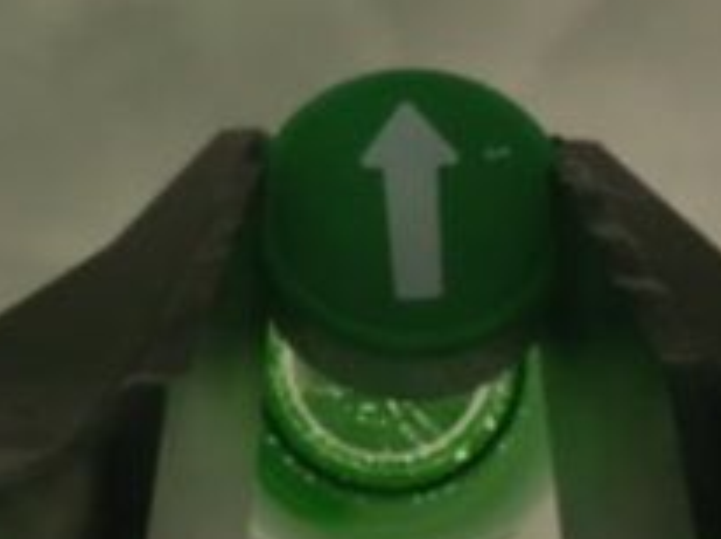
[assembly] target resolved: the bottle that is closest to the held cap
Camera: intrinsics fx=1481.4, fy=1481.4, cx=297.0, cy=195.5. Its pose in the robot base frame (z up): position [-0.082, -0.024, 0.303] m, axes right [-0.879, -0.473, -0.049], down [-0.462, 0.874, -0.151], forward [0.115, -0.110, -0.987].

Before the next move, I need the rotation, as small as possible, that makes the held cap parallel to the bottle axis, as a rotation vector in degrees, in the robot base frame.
[-16, -9, 0]

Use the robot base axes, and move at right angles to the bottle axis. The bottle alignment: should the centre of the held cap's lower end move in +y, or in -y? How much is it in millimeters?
+y, 8.5 mm

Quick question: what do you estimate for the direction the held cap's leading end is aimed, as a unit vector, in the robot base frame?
[-0.15, 0.28, -0.95]

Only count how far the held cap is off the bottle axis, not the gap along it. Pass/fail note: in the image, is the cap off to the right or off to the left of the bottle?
Off to the right

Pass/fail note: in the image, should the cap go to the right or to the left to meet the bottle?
To the left

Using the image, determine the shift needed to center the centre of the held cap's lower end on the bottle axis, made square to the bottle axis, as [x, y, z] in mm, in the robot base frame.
[-2.4, 8.5, 0.0]

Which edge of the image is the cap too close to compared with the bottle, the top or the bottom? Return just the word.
top

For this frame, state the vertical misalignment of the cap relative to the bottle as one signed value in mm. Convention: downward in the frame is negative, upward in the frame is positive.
+8.6 mm

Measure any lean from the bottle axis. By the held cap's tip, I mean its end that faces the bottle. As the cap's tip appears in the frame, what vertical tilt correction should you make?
Tip tilted up

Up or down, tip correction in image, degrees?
Up 19°
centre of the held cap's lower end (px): (408, 258)
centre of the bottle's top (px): (388, 351)
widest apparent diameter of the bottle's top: 244 px
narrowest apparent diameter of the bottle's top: 238 px
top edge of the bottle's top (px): (387, 230)
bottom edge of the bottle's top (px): (389, 475)
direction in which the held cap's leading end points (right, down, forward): [0.04, 0.46, 0.89]
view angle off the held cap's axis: 25°
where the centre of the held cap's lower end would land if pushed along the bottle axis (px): (406, 267)
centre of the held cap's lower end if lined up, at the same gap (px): (389, 347)
